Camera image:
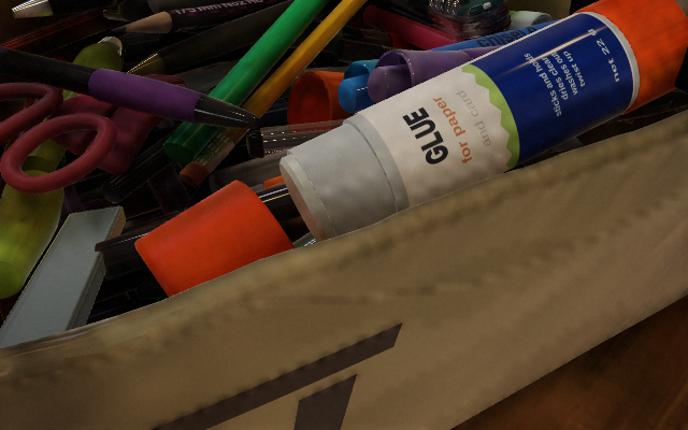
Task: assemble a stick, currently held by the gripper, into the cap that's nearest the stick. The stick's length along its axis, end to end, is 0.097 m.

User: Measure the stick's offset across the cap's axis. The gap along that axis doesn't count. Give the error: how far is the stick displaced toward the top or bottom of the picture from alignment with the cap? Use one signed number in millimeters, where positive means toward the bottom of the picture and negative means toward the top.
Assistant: -1.5 mm
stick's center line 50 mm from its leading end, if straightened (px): (469, 91)
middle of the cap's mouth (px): (272, 232)
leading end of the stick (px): (300, 205)
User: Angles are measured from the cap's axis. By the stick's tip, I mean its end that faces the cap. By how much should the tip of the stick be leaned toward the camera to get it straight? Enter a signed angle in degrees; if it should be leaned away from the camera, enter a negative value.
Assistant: 6°
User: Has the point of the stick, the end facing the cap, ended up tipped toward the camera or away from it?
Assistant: Away from it
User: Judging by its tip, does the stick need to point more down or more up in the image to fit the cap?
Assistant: down
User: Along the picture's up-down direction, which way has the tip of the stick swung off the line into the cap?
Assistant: Upward
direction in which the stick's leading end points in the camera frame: [-0.87, 0.46, -0.16]
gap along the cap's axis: 8.5 mm
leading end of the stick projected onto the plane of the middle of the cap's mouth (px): (268, 227)
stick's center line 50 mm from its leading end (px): (491, 107)
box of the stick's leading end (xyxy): [276, 160, 324, 250]
